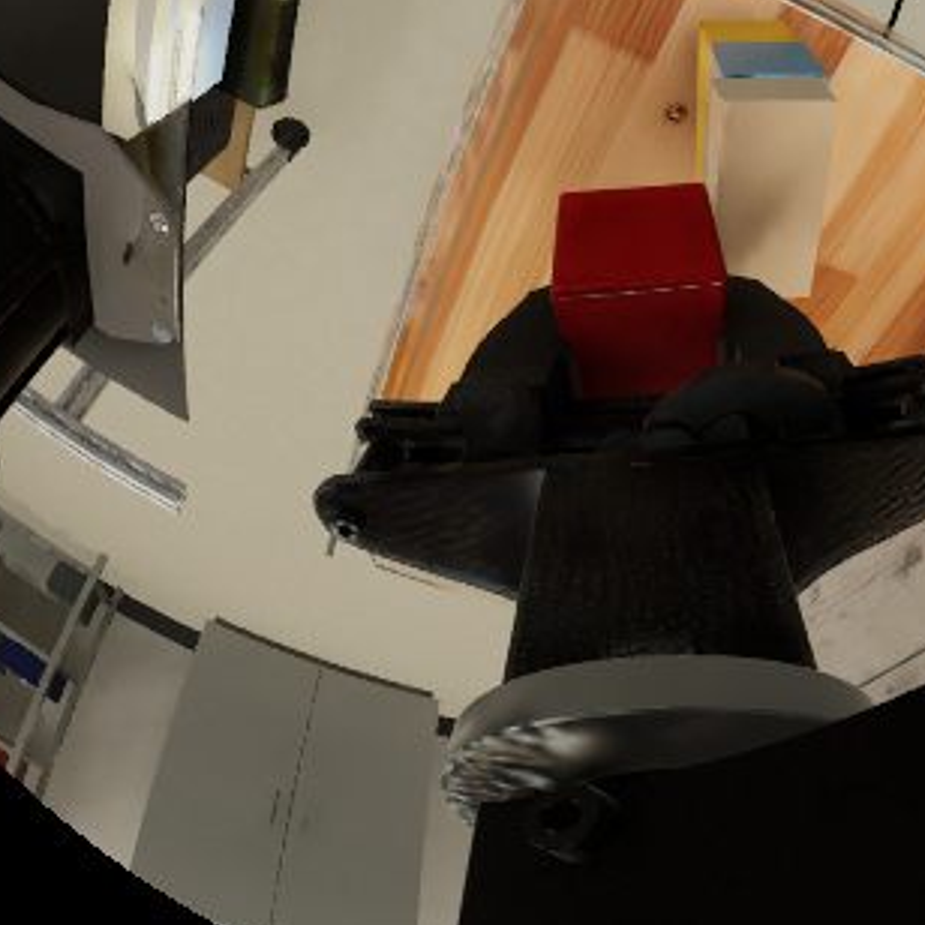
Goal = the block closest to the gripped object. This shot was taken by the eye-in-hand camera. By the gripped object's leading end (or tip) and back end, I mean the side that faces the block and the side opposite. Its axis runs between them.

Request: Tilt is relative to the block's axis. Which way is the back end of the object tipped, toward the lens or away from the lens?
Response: Away from the lens

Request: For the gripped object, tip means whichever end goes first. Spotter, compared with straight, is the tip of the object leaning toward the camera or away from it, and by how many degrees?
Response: Toward the camera, 5.9°

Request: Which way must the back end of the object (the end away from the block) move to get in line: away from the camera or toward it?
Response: Toward it

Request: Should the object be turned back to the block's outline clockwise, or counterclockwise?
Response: clockwise

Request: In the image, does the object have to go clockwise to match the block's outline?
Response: Yes.

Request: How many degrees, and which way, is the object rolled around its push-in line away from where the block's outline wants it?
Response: 5.1° counterclockwise.

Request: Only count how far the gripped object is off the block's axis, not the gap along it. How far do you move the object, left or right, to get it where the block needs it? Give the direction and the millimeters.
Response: 33.3 mm right

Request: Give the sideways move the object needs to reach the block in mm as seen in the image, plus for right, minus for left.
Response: +33.3 mm

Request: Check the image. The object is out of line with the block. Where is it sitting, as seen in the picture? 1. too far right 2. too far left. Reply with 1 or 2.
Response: 2
